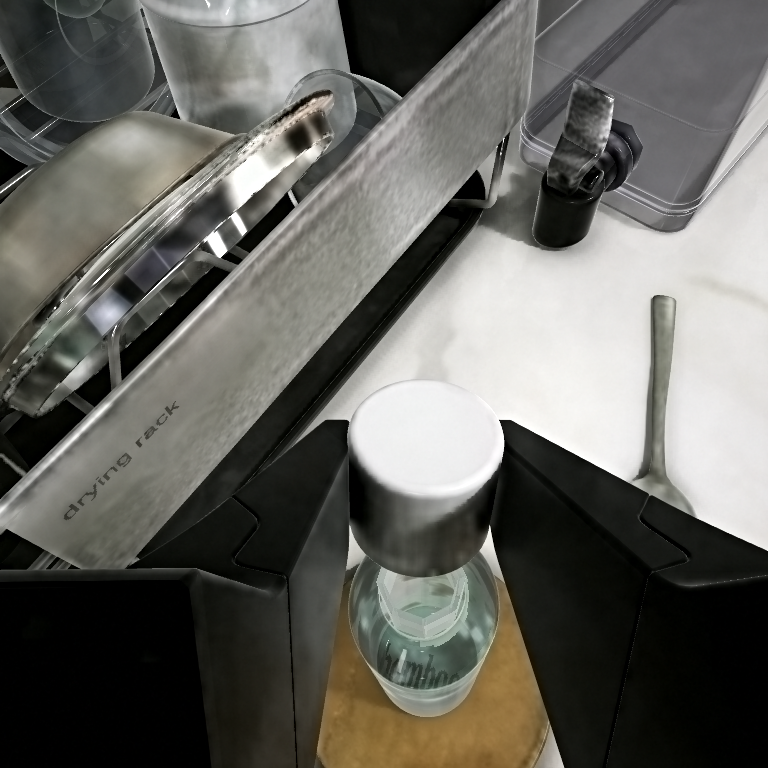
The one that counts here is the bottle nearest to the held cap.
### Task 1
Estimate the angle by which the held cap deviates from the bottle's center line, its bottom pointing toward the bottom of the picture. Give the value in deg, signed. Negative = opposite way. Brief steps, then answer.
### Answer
Bottom at (419, 515)
20 mm back along its center line: (425, 434)
If it were straight, that would be at (416, 470)
The difference has a component of 37.4 px toward the top of the picture
At about 6.55 px/mm, that's 37.4 / 6.55 = 5.7 mm
Its tail end leans asin(5.7 / 20) = 17° that way, so its bottom points toward the bottom of the picture
=> +17
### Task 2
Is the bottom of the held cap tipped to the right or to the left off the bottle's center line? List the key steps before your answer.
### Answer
Bottom at (419, 515)
20 mm back along its center line: (425, 434)
If it were straight, that would be at (416, 470)
The difference has a component of 10.2 px to the right
At about 7.11 px/mm, that's 10.2 / 7.11 = 1.4 mm
Its tail end leans asin(1.4 / 20) = 4° that way, so its bottom points to the left
=> Left
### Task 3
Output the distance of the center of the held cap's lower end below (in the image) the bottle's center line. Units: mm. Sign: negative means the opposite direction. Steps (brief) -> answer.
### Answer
Bottom at (419, 515), bottle at (421, 578)
Gap along the axis ≈ 29.5 mm
Pushed straight on, it lands at (421, 560)
Its miss has a component of 18.3 px toward the top of the picture
Scale that way ≈ 4.99 px/mm
Offset = 18.3 / 4.99 = 3.7 mm
=> -3.7
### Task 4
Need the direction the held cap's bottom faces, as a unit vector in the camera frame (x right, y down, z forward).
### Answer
[-0.01, 0.72, 0.70]
